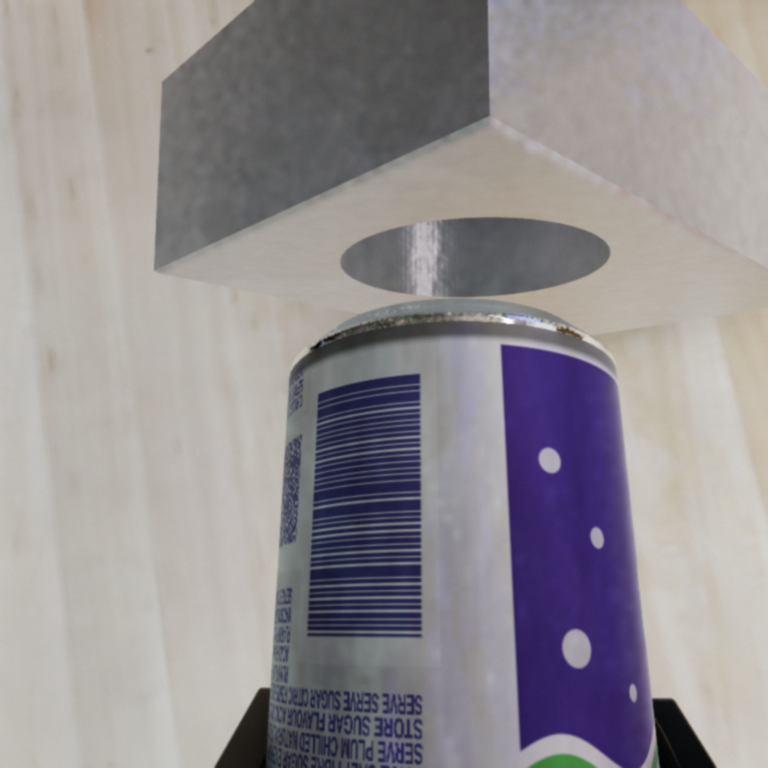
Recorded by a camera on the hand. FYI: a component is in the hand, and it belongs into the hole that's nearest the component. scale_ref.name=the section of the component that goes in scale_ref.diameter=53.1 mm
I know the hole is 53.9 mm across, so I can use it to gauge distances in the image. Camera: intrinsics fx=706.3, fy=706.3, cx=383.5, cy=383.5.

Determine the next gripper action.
Tilt the component's back end 12° away from the camera, pivoting on its leading end. Shift the component 4.3 mm right and 23.2 mm away from the camera. Then slide it straight in.

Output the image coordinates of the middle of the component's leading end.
(449, 354)

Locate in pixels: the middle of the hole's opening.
(472, 264)

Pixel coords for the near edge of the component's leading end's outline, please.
(445, 292)

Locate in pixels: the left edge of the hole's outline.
(341, 268)

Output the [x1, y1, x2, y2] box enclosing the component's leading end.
[313, 292, 590, 398]

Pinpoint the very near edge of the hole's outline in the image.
(473, 217)

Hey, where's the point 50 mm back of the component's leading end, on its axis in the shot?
(455, 674)

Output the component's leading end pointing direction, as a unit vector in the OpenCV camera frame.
[0.01, -0.94, 0.34]

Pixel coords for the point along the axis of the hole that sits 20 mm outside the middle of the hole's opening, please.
(473, 361)

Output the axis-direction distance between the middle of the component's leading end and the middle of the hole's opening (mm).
22.5 mm

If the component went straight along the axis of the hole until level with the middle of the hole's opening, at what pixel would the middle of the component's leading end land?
(448, 226)

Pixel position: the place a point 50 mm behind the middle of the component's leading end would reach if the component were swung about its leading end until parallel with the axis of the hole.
(452, 663)
